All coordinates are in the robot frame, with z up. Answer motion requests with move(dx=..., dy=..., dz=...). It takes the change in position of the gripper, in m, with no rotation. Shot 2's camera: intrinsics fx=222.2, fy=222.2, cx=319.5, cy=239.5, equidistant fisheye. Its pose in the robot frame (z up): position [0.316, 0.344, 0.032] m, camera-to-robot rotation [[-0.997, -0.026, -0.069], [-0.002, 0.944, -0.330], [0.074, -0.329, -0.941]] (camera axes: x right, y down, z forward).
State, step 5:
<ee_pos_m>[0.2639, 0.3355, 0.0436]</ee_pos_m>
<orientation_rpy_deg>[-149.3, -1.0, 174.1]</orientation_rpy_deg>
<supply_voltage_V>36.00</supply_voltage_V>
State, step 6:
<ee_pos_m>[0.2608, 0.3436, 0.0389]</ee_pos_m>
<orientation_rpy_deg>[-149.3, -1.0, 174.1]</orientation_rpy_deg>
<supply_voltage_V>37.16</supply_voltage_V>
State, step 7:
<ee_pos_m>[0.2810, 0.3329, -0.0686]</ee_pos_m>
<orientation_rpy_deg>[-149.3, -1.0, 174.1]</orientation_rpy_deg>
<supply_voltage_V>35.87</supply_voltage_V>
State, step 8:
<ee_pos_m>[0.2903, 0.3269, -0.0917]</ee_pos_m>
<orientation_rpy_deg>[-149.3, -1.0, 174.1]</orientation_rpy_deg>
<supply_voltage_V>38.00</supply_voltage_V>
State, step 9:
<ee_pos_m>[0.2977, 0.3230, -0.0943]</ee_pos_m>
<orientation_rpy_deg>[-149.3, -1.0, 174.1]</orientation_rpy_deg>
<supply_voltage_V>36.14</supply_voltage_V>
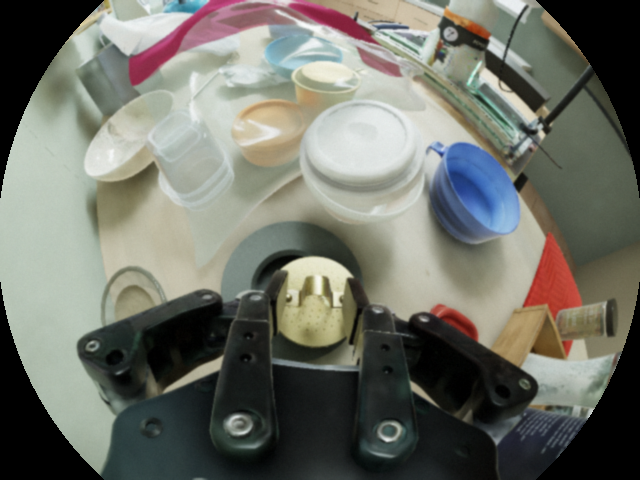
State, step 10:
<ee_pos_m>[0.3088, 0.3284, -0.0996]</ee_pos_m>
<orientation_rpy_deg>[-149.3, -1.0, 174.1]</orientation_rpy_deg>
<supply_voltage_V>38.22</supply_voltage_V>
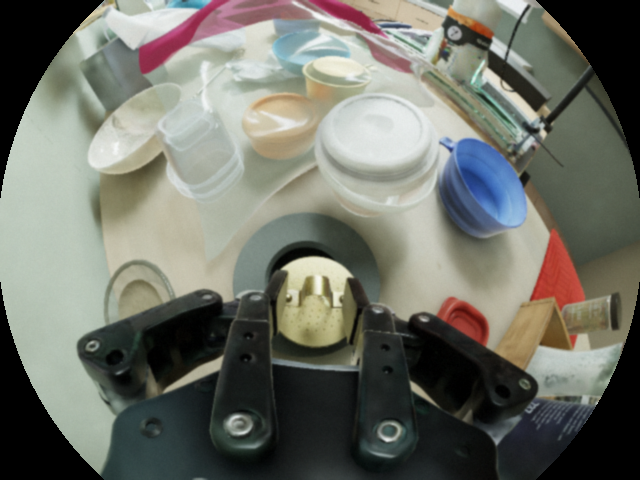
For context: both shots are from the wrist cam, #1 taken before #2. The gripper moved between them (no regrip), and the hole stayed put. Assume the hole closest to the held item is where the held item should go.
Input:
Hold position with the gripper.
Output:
move(dx=0.0000, dy=0.0000, dz=0.0000)
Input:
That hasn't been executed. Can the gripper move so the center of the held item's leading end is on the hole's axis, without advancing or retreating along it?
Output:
move(dx=0.0049, dy=-0.0146, dz=0.0000)
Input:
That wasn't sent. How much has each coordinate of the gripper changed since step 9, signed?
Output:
[0.0111, 0.0054, -0.0053]
